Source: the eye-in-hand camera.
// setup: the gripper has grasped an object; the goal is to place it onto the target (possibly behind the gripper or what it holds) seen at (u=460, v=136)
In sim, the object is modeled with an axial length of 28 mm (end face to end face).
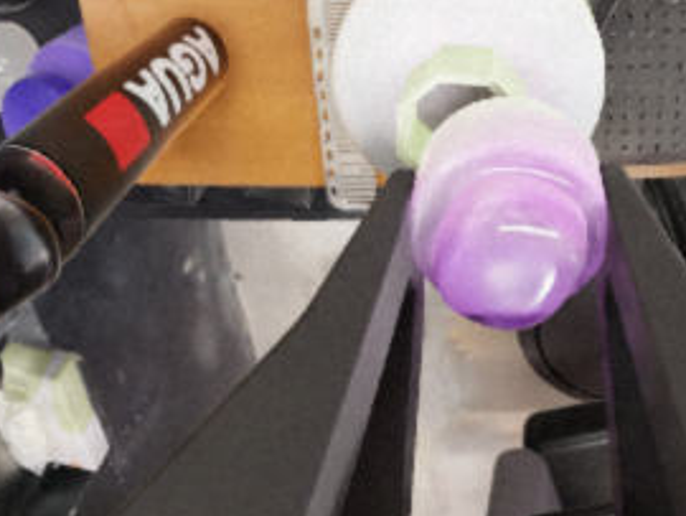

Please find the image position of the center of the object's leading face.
(509,176)
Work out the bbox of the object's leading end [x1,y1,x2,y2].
[420, 93, 598, 249]
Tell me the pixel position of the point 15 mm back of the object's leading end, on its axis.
(508,229)
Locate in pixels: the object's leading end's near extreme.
(515,93)
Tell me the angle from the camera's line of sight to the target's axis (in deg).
26
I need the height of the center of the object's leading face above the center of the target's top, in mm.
7.2
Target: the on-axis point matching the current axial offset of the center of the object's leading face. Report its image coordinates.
(457,157)
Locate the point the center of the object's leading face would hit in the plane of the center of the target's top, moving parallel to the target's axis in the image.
(509,154)
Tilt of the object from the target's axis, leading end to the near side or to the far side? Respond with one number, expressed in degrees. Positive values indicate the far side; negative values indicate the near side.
0
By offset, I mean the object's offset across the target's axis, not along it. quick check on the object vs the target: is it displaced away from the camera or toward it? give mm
away from the camera, 2.9 mm
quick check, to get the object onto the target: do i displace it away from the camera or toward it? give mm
toward the camera, 2.9 mm
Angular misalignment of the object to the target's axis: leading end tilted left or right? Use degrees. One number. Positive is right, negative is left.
1
